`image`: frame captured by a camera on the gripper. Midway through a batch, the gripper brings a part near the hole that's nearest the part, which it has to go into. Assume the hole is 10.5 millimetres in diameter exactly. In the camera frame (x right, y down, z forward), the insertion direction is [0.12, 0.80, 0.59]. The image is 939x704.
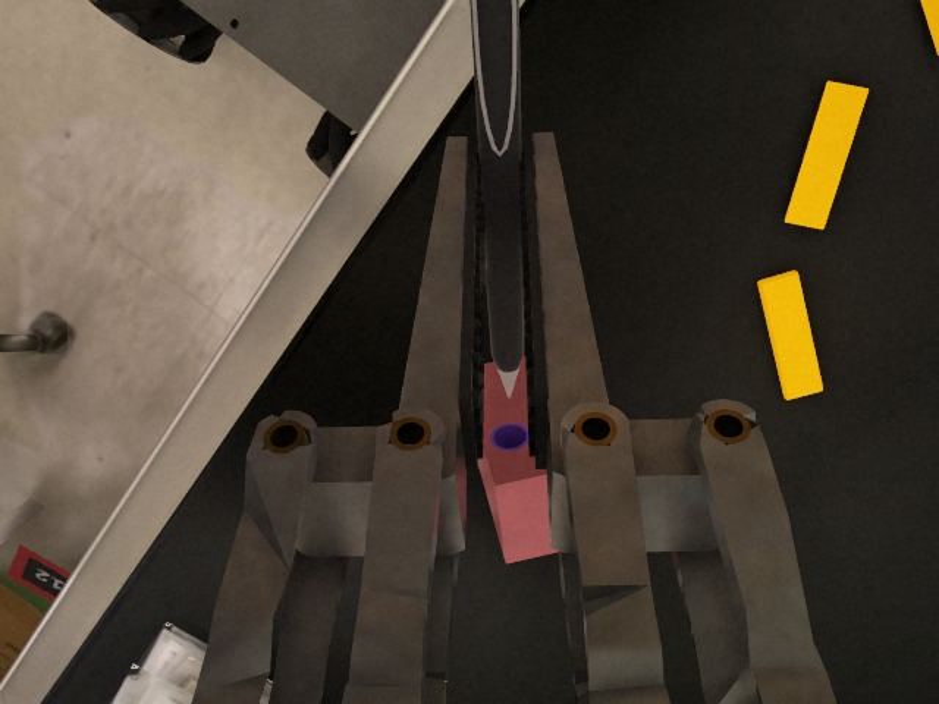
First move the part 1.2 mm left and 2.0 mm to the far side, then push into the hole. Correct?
Not yet. Tilt the part's rear end 3° left and 11° to the far side, pivoting on its leading end. Then make that move, and guide it straight in.
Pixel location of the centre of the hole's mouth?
[510, 436]
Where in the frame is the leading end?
[509, 397]
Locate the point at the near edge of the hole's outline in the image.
[511, 448]
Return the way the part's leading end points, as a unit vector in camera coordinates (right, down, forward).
[0.06, 0.68, 0.73]
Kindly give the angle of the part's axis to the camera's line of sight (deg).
39°
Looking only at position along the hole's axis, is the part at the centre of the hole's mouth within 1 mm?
No
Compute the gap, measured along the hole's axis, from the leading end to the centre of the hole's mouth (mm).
17.4 mm
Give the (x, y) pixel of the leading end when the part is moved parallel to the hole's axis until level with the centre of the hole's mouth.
[514, 440]
